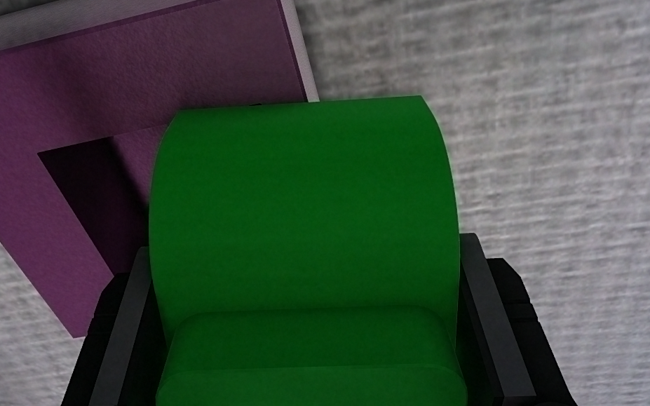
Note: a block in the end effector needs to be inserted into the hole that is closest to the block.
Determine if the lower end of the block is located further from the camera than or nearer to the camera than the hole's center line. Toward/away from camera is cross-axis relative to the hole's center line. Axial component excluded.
nearer
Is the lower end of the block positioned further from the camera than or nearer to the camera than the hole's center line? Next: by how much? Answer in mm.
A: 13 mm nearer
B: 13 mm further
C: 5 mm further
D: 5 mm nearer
A
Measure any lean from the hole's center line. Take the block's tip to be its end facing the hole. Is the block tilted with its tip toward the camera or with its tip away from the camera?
It's tilted 10° with its tip away from the camera.
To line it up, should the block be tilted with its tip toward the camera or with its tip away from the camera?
Tilt it 10° with its tip toward the camera.
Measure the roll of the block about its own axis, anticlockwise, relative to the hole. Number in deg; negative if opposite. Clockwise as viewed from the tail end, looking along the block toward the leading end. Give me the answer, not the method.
-10
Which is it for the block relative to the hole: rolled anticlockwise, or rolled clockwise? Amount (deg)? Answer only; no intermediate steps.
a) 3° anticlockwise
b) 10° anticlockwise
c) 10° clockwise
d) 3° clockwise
c
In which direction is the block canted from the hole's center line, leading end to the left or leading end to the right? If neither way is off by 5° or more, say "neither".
neither
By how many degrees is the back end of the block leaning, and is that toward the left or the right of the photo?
3°, toward the left.
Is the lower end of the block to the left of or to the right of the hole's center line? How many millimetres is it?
right, 33 mm
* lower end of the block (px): [305, 204]
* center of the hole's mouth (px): [185, 213]
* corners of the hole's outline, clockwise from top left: [36, 152], [261, 102], [314, 265], [127, 298]
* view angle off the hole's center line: 43°
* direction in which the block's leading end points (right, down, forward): [0.03, -0.39, 0.92]
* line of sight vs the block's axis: 31°
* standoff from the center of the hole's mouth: 6 mm
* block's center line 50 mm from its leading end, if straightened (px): [312, 380]
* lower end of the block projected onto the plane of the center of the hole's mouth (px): [305, 190]
